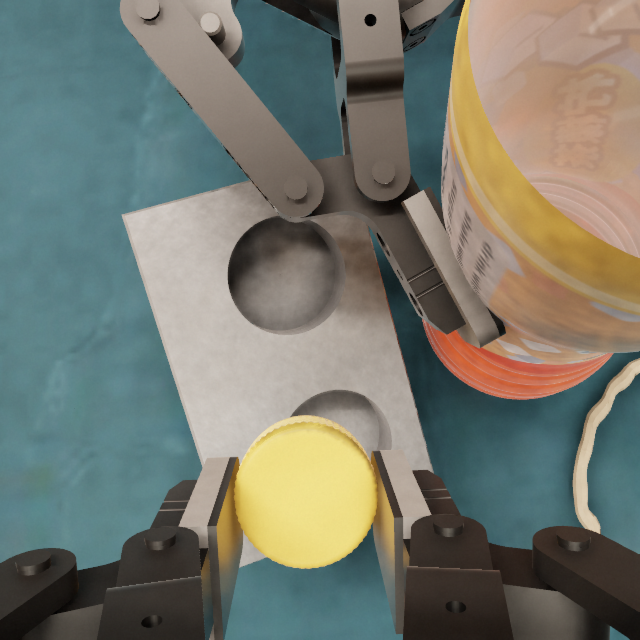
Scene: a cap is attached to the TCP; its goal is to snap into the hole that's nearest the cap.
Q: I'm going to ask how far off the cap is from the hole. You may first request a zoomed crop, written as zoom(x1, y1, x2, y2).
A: zoom(50, 260, 430, 640)
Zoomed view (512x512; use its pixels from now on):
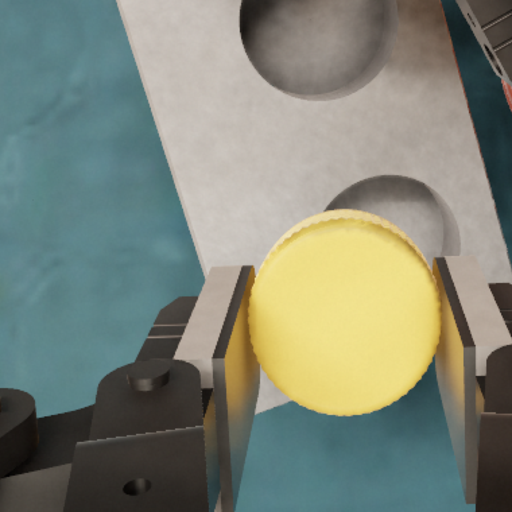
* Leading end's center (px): [345, 298]
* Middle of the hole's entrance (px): [386, 251]
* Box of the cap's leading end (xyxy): [256, 209, 433, 388]
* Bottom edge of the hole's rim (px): [386, 326]
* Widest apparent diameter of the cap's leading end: 180 px
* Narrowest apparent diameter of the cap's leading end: 176 px
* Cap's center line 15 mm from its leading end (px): [345, 312]
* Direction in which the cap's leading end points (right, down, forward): [-0.02, 0.09, 1.00]

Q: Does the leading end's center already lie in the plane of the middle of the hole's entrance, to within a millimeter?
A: No
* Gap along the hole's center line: 36 mm
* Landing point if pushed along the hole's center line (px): [311, 244]
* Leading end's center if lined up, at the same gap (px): [435, 305]

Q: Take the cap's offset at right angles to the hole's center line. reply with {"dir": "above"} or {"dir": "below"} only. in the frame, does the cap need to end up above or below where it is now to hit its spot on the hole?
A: {"dir": "below"}

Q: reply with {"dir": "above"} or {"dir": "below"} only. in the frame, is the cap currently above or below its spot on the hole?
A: {"dir": "above"}

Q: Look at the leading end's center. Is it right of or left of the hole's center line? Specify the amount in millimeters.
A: 16 mm left

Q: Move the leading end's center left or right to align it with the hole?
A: Right

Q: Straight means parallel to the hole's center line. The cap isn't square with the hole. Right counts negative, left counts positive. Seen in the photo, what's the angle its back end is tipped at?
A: 11°

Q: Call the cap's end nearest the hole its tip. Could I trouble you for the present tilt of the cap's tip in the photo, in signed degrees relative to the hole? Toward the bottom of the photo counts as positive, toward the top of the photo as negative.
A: +10°
